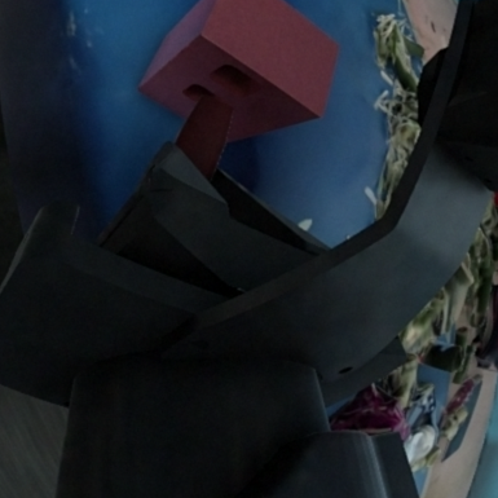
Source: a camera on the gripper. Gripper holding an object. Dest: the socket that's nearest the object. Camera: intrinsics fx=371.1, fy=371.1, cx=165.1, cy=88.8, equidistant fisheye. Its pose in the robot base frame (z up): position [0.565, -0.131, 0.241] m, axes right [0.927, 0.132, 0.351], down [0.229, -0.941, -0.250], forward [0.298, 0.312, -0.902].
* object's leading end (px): (214, 106)
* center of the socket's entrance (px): (235, 81)
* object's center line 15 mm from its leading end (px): (202, 135)
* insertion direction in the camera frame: [0.41, -0.82, 0.39]
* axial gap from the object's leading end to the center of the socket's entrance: 14.8 mm
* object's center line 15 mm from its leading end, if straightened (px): (202, 135)
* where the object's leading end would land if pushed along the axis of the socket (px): (226, 79)
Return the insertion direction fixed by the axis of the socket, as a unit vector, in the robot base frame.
[0.31, 0.95, 0.00]
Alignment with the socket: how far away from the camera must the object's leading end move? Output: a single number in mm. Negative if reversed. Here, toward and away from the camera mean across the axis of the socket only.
-1.5
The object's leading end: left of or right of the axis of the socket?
left
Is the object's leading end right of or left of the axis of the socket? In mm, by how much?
4.2 mm left
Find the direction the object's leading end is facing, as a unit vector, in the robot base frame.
[0.30, 0.95, 0.01]
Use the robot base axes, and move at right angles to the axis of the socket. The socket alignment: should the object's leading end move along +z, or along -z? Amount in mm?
2.9 mm +z
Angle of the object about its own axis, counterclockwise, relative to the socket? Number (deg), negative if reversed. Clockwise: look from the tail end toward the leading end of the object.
14.5
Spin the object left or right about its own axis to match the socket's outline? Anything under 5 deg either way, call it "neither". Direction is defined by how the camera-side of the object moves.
right
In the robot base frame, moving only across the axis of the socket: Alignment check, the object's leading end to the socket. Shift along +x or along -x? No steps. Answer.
+x
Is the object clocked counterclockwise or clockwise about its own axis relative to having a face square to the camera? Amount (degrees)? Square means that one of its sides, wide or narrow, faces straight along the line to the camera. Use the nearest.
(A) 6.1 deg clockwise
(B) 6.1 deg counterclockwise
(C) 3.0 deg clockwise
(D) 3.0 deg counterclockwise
A
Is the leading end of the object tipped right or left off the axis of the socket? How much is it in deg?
0.6 deg left
